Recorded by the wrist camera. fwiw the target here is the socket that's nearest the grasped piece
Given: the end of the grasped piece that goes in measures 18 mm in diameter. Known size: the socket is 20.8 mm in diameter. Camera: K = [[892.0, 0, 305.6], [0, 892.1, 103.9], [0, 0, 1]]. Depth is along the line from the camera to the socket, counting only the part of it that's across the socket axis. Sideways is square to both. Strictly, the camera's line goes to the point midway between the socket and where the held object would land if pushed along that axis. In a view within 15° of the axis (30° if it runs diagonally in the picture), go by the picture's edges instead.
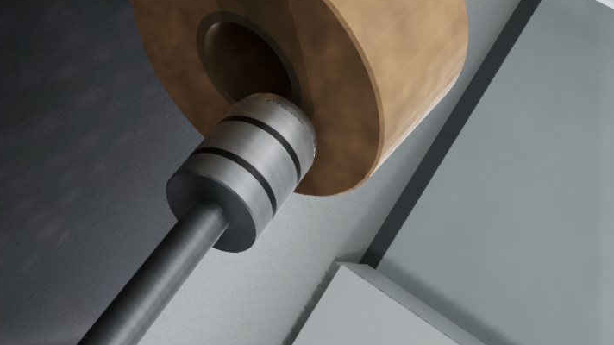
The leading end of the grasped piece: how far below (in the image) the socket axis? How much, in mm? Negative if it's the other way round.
11.7
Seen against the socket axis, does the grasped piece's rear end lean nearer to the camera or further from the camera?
Nearer
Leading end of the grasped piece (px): [278, 127]
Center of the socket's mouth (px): [247, 70]
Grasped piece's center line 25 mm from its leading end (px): [207, 218]
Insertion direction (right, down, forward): [0.60, -0.55, 0.58]
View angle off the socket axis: 56 deg
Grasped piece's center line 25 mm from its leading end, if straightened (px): [187, 212]
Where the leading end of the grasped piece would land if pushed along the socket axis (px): [287, 119]
